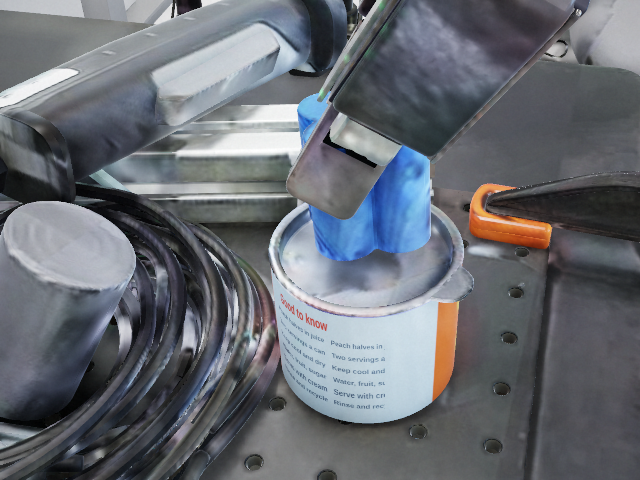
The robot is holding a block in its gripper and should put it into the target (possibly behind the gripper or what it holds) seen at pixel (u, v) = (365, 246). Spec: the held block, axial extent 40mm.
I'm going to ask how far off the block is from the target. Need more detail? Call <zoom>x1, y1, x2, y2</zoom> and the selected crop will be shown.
<zoom>200, 120, 560, 480</zoom>
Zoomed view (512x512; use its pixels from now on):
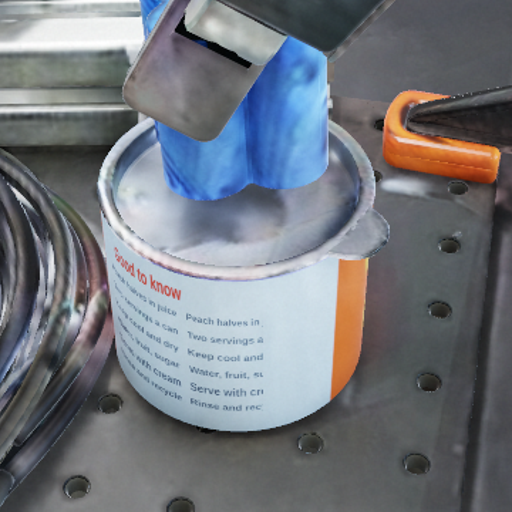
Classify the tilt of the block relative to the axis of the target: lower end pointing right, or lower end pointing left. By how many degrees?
right, 4°
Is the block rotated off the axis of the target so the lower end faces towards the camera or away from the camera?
towards
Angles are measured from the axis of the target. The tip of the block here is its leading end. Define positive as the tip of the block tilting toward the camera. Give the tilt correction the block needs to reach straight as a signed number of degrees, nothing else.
-3
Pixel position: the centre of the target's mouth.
(235, 179)
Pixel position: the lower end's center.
(239, 147)
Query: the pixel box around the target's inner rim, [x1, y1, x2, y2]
[112, 106, 359, 265]
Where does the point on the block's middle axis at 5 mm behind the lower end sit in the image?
(238, 129)
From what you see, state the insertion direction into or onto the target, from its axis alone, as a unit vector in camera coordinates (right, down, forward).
[0.03, 0.77, 0.64]
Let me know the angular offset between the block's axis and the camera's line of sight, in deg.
55°
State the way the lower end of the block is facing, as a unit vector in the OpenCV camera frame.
[0.09, 0.80, 0.59]
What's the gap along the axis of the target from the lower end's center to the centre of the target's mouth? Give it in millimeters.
9.5 mm
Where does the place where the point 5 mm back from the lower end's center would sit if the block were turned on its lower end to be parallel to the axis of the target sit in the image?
(240, 129)
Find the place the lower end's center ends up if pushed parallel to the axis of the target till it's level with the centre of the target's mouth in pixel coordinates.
(239, 178)
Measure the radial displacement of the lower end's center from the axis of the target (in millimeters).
1.1 mm
